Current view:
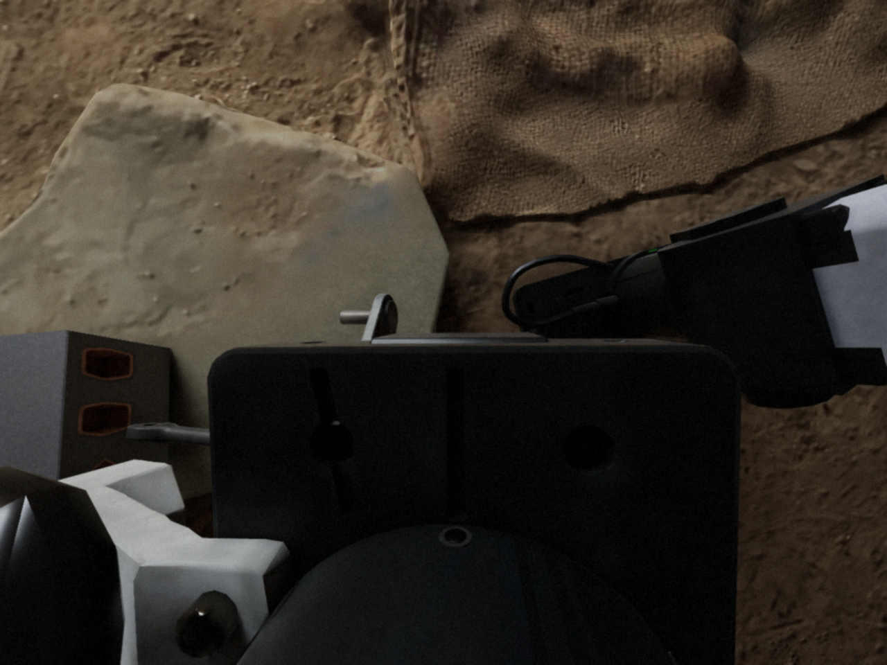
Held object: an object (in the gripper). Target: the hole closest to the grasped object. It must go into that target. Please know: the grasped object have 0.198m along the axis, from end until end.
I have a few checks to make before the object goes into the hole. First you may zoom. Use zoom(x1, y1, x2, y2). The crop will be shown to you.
zoom(40, 310, 290, 560)
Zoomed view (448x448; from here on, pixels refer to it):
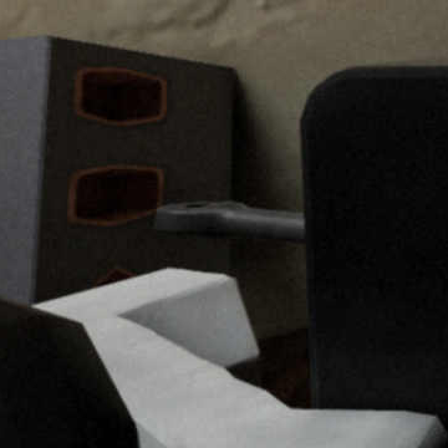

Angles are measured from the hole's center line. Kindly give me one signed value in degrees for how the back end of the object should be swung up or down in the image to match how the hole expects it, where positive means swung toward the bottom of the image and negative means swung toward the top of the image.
-8°

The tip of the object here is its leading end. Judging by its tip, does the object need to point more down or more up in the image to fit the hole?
down

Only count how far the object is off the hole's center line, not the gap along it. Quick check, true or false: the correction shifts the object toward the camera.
True

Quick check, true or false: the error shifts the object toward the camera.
False

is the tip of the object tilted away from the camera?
yes

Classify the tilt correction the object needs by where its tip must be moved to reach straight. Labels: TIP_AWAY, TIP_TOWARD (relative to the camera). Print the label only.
TIP_TOWARD

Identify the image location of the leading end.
[172, 215]

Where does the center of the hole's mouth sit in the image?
[119, 194]

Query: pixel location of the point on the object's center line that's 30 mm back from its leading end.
[271, 221]

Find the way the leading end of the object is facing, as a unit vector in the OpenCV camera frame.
[-0.99, -0.01, 0.17]

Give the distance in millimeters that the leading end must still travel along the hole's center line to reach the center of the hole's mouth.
10.6 mm

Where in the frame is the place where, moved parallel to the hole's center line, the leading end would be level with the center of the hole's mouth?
[129, 219]
